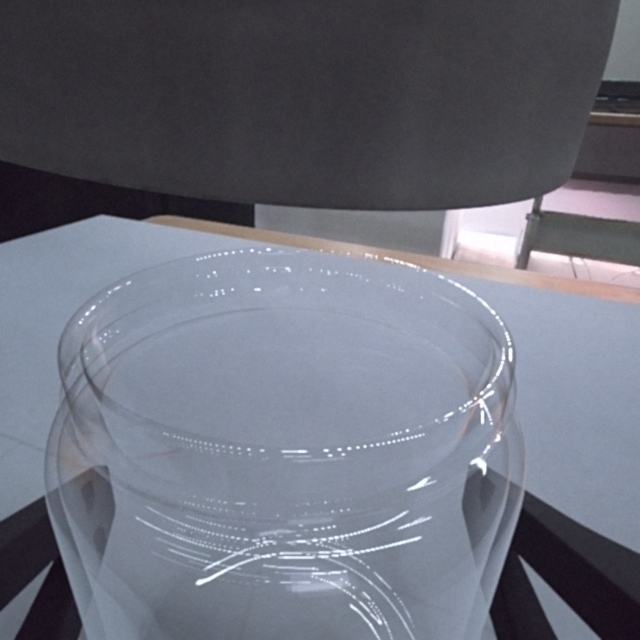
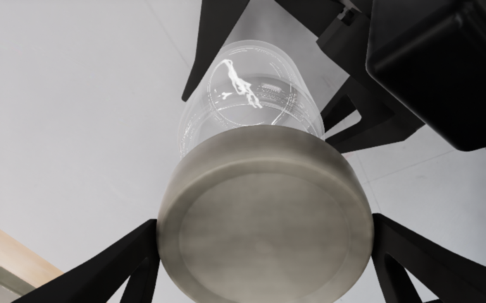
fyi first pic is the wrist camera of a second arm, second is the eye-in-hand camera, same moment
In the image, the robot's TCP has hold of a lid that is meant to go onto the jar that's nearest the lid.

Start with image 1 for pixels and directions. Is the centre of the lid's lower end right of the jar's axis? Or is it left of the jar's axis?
Left

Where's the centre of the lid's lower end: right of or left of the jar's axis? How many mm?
5.4 mm left

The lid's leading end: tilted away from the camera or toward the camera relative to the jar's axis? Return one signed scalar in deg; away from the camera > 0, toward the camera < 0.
7

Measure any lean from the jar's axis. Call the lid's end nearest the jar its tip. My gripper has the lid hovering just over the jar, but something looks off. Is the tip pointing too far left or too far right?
Too far left.

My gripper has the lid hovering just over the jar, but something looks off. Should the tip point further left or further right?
Further right.
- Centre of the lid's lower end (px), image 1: (259, 101)
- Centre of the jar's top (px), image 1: (293, 309)
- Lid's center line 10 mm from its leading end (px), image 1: (264, 19)
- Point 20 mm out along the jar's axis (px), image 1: (295, 191)
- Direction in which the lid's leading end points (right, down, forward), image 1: [-0.14, 0.83, 0.53]
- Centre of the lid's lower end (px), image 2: (262, 217)
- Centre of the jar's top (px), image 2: (251, 167)
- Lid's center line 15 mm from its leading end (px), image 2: (263, 242)
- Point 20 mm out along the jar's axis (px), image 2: (251, 193)
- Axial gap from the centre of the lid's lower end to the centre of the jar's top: 32.3 mm
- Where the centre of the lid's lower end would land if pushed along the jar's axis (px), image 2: (259, 171)
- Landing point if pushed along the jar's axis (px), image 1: (262, 309)

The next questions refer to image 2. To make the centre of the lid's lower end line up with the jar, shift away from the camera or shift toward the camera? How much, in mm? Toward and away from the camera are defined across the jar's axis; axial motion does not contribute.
3.3 mm toward
